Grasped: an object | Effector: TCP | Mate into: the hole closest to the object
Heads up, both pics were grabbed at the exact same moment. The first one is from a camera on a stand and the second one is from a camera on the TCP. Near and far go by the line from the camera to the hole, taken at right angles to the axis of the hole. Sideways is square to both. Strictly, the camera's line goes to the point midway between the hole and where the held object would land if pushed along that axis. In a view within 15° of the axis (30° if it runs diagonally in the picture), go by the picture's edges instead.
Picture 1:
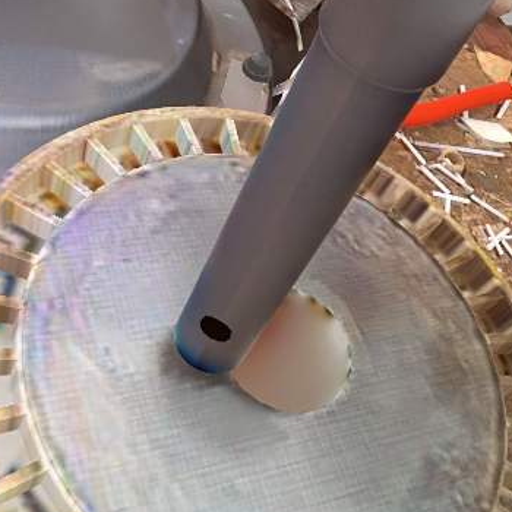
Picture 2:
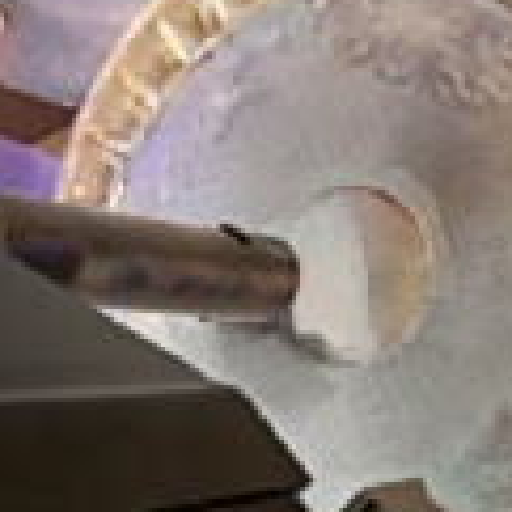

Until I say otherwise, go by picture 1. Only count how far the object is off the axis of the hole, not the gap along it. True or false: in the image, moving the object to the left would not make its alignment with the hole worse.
False
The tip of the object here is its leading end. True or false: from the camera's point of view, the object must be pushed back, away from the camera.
True
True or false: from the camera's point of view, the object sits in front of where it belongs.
True
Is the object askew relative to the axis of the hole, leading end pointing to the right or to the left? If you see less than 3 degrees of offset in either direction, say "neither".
neither
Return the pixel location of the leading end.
[210, 340]
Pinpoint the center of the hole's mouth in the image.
[286, 345]
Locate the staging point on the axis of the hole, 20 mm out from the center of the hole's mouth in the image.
[329, 290]
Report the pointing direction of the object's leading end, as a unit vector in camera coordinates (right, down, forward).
[-0.33, 0.58, 0.75]
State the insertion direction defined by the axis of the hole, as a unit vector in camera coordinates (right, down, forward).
[-0.34, 0.57, 0.75]
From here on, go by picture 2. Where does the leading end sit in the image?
[265, 278]
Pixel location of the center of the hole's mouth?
[349, 273]
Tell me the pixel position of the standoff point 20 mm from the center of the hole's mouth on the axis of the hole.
[280, 266]
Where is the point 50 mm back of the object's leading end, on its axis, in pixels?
[56, 252]
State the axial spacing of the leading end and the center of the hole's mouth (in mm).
0 mm
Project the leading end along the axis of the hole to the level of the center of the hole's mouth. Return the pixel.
[266, 278]
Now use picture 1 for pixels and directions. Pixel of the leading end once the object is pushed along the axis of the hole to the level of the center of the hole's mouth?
[210, 340]
